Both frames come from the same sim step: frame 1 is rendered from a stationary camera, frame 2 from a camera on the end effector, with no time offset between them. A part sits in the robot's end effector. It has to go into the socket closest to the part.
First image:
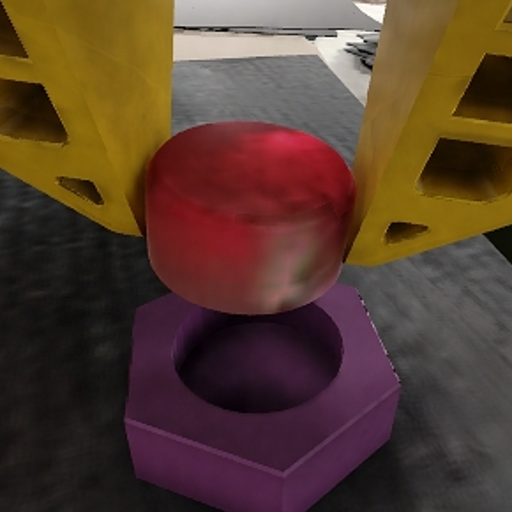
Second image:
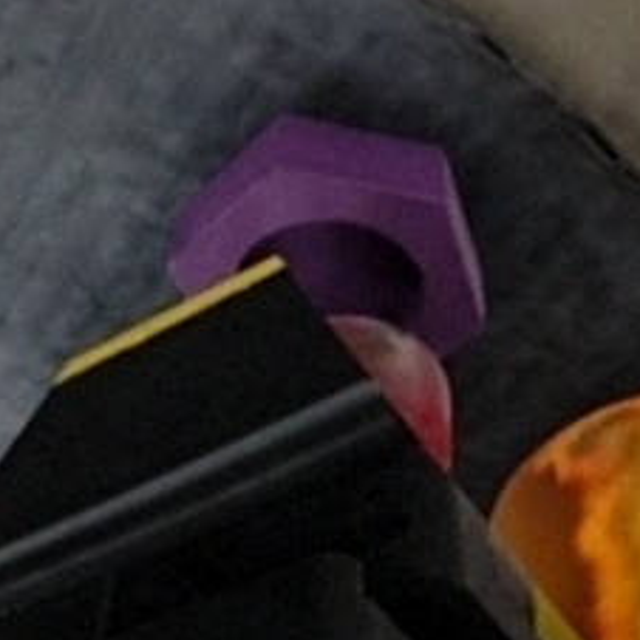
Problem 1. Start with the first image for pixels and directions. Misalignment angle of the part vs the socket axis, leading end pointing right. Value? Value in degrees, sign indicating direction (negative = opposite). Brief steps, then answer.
Leading end at (247, 250)
10 mm back along its center line: (252, 201)
If it were straight, that would be at (246, 199)
The difference has a component of 5.2 px right
At about 6.34 px/mm, that's 5.2 / 6.34 = 0.8 mm
Its rear end leans asin(0.8 / 10) = 5° that way, so its leading end points left
Final answer: -5

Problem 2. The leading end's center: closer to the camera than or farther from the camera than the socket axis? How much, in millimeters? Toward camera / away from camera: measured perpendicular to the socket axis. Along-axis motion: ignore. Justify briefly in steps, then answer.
The first image: leading end at (247, 250), socket at (258, 342)
The second image: leading end at (347, 394), socket at (328, 298)
Let g be the gap along the axis, d the offset away from the first image's camera, and s the offset to the right in the first image
s ≈ -2.0 mm
In the first image it looks 15.2 mm out along the axis: 0.71 g + 0.71 d + 0.01 s = 15.2
In the second image it looks 3.7 mm across the axis (right is positive): -0.74 d - 0.67 s = 3.7
Solving: g = 24.6 mm, d = -3.2 mm
Final answer: Closer, 3.2 mm

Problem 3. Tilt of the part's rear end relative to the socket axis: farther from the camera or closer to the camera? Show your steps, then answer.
If it were straight, the part would be seen about 55° from end-on
It's seen about 52° from end-on
Its rear end leans 55 - 52 = 3° closer to the camera, so its leading end points farther from the camera
Final answer: Closer

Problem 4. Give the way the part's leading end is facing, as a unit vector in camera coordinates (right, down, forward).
[-0.13, 0.80, 0.58]

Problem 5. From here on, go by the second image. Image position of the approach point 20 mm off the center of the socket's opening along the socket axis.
(324, 375)

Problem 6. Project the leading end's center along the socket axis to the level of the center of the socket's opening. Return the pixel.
(349, 296)

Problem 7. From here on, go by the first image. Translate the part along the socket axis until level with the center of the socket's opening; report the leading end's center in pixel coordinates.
(248, 354)
